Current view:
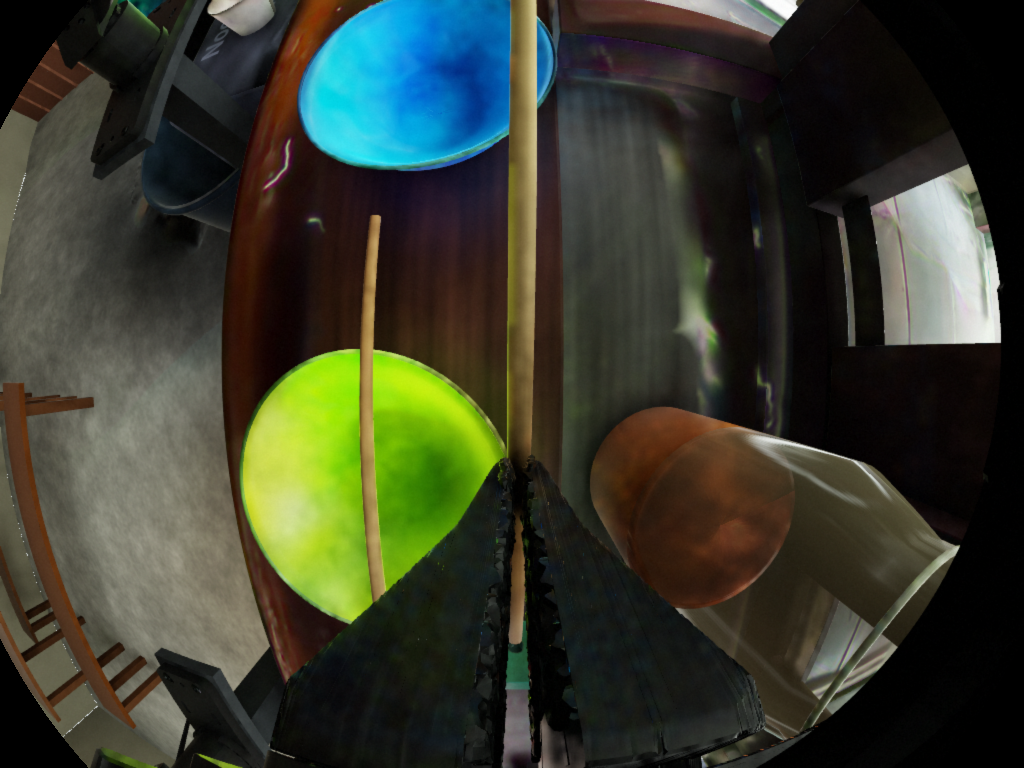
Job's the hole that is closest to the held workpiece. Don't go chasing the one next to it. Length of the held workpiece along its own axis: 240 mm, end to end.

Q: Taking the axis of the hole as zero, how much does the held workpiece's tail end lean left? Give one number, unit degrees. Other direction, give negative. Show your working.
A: Leading end at (515, 638)
50 mm back along its center line: (516, 588)
If it were straight, that would be at (515, 587)
The difference has a component of 0.4 px right
At about 2.79 px/mm, that's 0.4 / 2.79 = 0.1 mm
Its tail end leans asin(0.1 / 50) = 0° that way
Answer: 0
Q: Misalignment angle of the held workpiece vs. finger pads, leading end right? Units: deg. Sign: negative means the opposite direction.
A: 0
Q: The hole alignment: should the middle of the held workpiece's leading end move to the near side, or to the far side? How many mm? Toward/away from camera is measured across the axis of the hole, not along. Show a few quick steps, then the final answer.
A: Leading end at (515, 638), hole at (515, 646)
Gap along the axis ≈ 21.1 mm
Pushed straight in, it lands at (514, 652)
Its miss has a component of 6.7 px to the near side
Scale that way ≈ 1.73 px/mm
Offset = 6.7 / 1.73 = 3.9 mm
Answer: 3.9 mm to the far side
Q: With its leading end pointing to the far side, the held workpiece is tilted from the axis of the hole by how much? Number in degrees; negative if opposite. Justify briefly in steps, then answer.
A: Leading end at (515, 638)
50 mm back along its center line: (516, 588)
If it were straight, that would be at (515, 587)
The difference has a component of 0.8 px to the near side
At about 2.32 px/mm, that's 0.8 / 2.32 = 0.3 mm
Its tail end leans asin(0.3 / 50) = 0° that way
Answer: 0
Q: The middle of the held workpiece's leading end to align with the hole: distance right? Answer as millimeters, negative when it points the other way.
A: 0.5
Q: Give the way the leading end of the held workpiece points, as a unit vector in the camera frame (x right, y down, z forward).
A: [0.00, 0.86, 0.52]
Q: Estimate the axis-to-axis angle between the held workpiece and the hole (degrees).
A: 0
